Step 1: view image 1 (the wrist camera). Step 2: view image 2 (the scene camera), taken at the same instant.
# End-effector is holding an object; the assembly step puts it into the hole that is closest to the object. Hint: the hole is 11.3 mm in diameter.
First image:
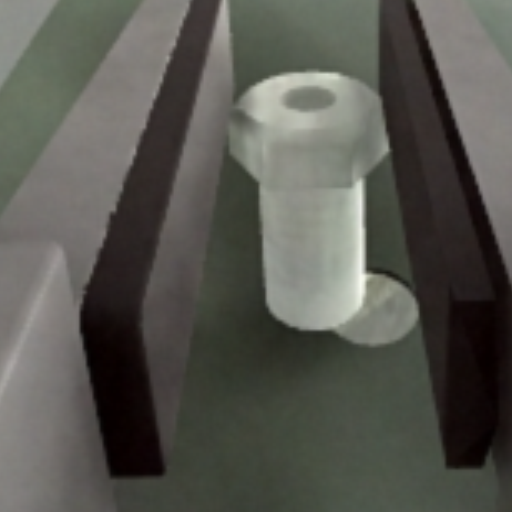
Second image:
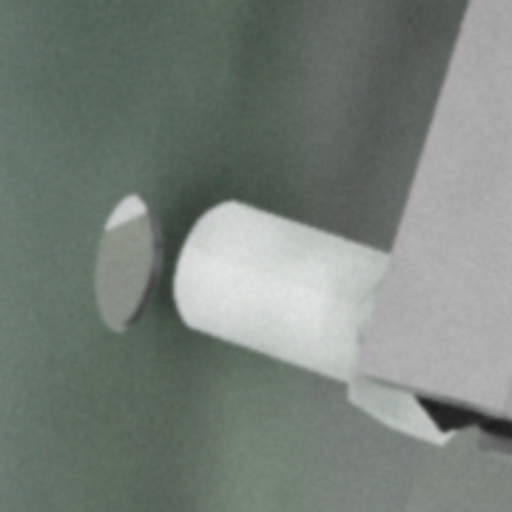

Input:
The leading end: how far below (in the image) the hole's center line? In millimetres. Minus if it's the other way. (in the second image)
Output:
-1.1
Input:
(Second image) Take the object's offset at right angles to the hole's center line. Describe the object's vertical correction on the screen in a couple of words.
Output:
Move it down
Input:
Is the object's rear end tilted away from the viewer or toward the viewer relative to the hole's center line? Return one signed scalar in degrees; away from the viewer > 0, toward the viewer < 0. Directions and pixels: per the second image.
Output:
-2
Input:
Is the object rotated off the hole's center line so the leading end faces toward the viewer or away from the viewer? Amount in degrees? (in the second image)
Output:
2 degrees away
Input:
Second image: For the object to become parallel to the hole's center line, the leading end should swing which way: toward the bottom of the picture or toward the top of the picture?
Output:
Down
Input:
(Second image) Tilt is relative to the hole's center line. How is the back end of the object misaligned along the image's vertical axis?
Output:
Tilted down
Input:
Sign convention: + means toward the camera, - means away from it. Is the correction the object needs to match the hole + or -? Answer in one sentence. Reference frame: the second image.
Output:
The correction is +.
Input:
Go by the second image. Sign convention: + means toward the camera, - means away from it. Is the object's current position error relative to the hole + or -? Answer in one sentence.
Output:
The error is -.
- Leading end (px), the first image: [315, 299]
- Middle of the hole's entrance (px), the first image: [370, 304]
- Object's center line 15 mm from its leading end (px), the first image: [311, 183]
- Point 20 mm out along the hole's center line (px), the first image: [372, 171]
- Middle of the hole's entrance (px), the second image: [128, 262]
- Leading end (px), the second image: [207, 262]
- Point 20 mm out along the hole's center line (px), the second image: [345, 298]
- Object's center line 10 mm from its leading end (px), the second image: [310, 298]
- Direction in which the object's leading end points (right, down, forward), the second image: [-0.81, -0.30, 0.50]
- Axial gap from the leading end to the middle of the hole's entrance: 3.7 mm
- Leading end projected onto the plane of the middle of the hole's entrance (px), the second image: [168, 256]
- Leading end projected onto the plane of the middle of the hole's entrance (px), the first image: [315, 322]
